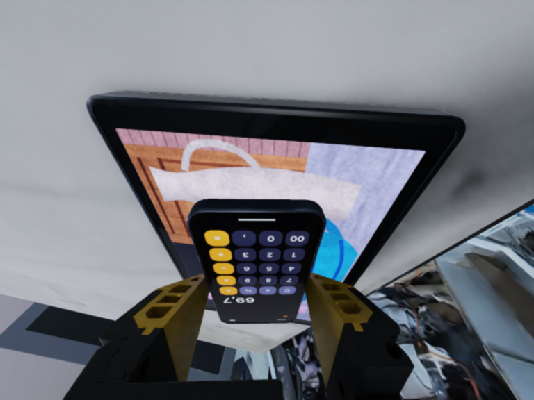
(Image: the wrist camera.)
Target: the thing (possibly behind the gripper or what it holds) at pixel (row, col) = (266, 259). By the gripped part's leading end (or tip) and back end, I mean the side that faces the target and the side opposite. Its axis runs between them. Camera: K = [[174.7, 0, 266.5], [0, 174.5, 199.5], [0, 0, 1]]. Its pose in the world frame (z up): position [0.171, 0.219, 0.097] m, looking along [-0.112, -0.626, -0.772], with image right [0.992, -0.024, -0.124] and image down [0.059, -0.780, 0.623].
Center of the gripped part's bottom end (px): x=258, y=273
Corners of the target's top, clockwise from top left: x=75, y=93, x=480, y=116, x=323, y=327, x=198, y=308
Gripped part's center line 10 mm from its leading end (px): x=257, y=285
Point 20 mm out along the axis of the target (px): x=255, y=289
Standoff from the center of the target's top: 11 mm
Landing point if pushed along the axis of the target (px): x=260, y=261
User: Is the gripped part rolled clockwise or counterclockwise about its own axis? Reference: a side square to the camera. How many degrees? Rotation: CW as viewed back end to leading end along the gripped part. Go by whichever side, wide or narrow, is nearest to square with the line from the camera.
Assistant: 0.9 degrees counterclockwise
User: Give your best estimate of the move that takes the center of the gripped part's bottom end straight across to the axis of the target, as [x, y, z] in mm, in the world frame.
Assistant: [-1.2, -9.4, 0.0]
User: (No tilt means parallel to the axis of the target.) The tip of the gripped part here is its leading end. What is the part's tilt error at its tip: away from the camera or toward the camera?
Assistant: The tip is off by 3.0° away from the camera.
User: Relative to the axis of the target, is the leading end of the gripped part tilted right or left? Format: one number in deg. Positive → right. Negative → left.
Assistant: -7.9
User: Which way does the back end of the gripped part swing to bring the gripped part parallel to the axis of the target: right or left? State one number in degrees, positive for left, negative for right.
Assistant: 7.9
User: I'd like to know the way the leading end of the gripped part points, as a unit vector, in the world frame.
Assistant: [-0.14, -0.03, -0.99]
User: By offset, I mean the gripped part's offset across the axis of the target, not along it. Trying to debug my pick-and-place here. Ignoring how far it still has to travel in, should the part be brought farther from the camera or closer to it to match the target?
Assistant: Farther
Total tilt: 8.5 degrees
